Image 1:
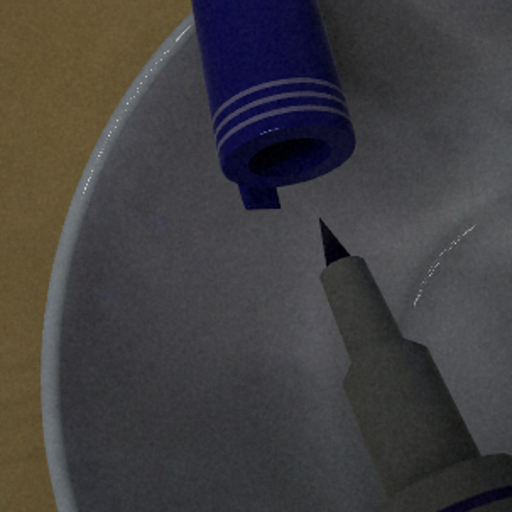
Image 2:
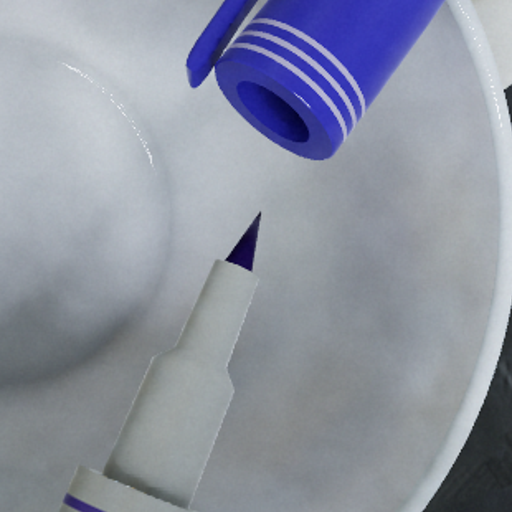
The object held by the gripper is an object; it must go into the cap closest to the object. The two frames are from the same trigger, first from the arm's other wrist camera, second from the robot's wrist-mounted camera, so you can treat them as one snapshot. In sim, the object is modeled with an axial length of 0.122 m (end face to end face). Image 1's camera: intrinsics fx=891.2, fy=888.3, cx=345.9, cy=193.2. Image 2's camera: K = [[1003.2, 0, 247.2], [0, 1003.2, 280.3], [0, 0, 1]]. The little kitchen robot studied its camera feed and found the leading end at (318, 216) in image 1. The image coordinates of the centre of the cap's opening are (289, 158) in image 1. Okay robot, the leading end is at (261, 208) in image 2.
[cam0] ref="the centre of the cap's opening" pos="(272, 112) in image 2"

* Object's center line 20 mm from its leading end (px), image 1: (382, 360)
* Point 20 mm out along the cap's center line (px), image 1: (323, 302)
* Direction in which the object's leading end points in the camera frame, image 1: [-0.36, -0.76, 0.53]
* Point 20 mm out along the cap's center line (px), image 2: (174, 239)
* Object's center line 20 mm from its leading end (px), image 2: (197, 366)
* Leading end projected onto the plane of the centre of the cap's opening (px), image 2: (317, 136)
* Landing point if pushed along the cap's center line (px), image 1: (298, 134)
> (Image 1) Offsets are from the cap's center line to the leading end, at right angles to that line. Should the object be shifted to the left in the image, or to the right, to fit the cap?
It should be shifted to the left.
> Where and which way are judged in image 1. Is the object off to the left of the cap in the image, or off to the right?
It's off to the right.
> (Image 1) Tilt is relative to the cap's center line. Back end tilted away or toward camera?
toward
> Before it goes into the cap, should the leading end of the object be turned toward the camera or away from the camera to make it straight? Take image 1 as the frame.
toward
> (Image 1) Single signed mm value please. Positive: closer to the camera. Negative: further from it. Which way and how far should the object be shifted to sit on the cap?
-6
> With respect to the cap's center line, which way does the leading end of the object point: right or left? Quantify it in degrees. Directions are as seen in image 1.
9 degrees left
